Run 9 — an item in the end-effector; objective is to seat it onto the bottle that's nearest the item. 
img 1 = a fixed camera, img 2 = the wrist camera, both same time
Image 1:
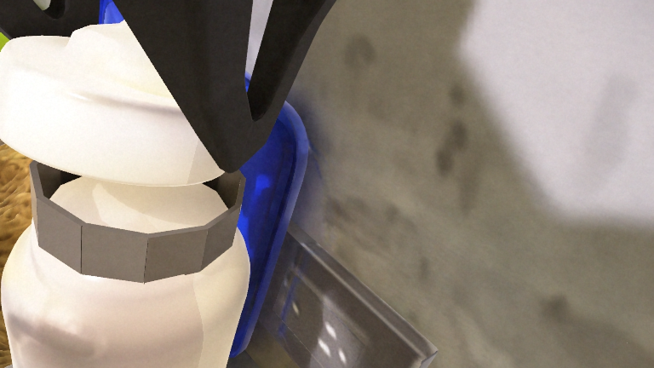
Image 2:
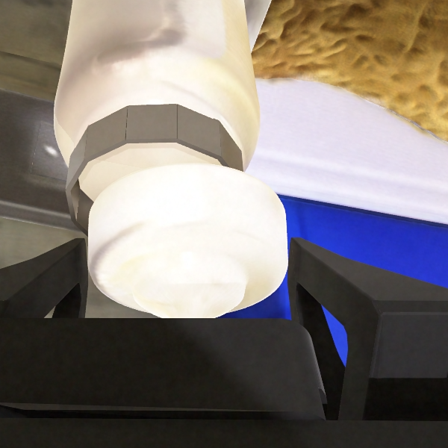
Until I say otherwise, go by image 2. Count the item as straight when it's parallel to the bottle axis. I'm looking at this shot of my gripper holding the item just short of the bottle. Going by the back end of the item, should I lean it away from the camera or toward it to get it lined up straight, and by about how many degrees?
Toward the camera, 11°

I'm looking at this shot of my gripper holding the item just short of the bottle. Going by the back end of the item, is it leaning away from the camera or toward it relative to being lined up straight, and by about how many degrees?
Away from the camera, 11°

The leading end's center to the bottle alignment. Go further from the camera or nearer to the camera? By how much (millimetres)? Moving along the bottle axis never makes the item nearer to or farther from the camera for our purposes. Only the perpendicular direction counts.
0.2 mm nearer

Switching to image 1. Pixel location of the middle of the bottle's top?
(148, 171)

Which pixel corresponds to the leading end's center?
(124, 137)

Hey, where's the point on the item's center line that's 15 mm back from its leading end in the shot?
(138, 81)

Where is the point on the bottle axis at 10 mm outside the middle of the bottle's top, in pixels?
(151, 137)

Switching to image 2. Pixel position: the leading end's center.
(187, 220)

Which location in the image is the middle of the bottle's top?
(155, 205)

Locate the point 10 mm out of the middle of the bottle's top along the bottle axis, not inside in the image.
(154, 232)

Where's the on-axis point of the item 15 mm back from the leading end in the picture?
(187, 269)

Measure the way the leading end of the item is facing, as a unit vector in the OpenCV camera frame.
[0.01, -0.88, 0.48]

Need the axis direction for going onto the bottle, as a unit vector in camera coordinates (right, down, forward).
[0.02, -0.76, 0.65]

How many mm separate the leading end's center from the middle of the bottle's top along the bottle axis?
5.5 mm

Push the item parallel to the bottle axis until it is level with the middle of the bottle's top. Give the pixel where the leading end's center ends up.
(187, 205)

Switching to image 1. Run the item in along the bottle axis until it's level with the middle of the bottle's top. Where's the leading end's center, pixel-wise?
(123, 156)

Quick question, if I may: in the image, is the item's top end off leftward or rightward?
It is off 8° rightward.
